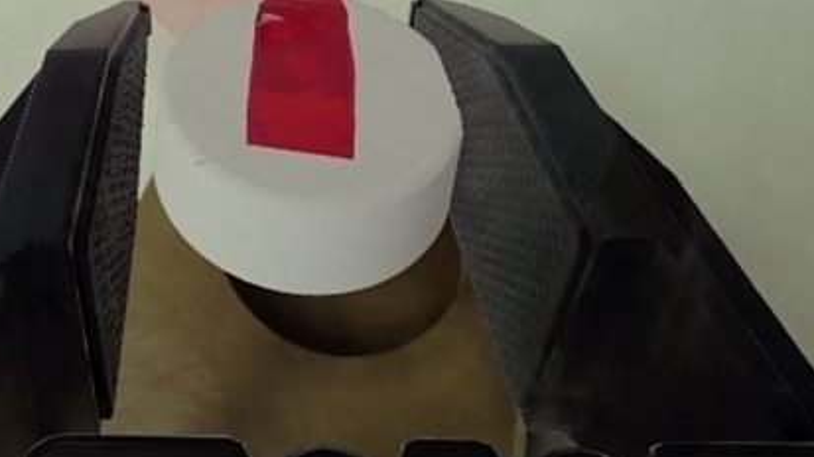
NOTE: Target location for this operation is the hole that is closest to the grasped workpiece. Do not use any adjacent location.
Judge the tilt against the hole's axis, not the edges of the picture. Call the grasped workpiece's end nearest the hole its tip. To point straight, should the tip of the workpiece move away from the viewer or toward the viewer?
away

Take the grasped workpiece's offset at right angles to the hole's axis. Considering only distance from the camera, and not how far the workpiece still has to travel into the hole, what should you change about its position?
Move it farther from the camera

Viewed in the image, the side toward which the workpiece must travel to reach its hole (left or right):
Right

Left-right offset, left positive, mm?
6.0 mm

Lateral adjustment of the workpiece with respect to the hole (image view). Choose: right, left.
Right

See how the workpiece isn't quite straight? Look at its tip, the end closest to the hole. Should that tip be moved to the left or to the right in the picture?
Right

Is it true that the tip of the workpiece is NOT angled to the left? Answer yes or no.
no

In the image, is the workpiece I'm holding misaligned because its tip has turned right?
No
